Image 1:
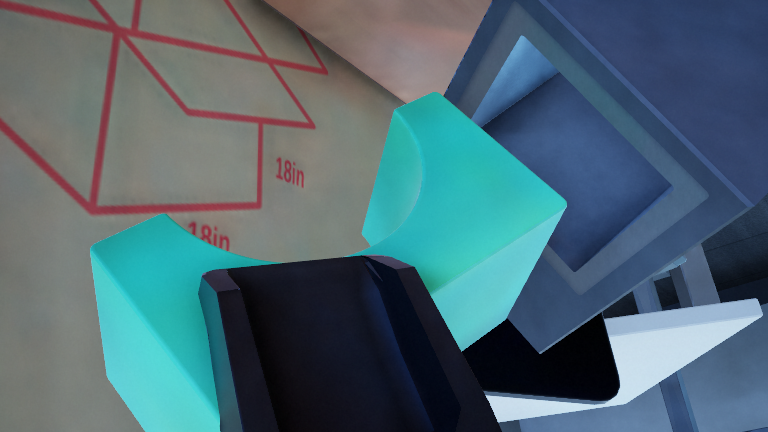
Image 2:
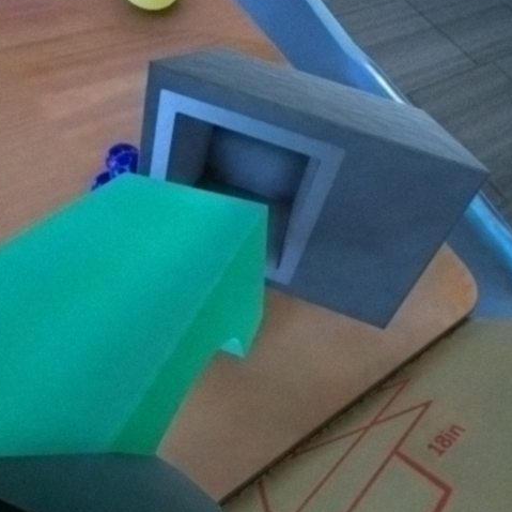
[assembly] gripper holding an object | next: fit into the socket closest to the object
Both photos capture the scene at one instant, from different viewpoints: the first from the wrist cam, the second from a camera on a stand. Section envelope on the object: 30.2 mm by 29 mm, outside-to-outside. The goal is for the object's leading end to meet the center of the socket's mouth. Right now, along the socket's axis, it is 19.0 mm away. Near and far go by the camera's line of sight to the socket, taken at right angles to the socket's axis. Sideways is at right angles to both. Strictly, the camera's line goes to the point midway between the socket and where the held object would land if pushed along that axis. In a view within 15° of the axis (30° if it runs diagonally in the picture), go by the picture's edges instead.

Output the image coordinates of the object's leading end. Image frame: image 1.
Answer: (473, 208)

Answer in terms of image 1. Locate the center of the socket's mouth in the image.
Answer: (550, 164)

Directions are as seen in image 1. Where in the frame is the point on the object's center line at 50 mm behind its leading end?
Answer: (221, 356)

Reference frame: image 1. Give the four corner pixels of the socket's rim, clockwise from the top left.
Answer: (521, 33), (675, 188), (574, 273), (455, 145)

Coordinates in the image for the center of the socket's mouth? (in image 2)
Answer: (230, 196)

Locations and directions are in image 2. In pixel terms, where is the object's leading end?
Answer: (196, 245)

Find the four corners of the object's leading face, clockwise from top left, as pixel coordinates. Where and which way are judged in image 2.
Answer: (126, 169), (269, 202), (262, 317), (145, 276)

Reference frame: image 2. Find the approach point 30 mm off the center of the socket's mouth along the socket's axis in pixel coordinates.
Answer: (182, 278)

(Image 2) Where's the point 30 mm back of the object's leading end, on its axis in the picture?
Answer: (76, 388)

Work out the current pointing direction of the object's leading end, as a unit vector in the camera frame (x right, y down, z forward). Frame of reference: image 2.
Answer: [0.36, -0.42, 0.83]

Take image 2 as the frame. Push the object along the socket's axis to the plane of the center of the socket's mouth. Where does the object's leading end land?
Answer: (224, 201)

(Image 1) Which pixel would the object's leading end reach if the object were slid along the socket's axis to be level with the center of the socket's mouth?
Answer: (546, 152)

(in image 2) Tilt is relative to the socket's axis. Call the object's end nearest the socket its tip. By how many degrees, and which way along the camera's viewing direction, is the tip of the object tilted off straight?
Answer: 6° toward the camera

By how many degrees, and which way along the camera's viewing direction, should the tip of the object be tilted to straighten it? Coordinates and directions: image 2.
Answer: 6° away from the camera

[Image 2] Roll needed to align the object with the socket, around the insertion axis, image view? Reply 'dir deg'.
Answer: cw 13

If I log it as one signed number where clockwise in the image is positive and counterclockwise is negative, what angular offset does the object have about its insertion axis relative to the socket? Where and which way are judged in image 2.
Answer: -13°

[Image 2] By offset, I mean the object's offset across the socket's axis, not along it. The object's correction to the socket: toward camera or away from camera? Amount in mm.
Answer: Toward camera, 2.2 mm.

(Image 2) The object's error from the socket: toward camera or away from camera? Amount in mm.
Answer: Away from camera, 2.2 mm.

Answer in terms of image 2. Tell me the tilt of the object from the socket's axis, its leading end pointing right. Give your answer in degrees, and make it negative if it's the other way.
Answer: +7

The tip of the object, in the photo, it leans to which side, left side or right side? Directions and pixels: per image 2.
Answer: right

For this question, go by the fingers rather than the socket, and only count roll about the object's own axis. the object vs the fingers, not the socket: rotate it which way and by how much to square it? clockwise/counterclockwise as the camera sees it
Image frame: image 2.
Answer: clockwise, 8°
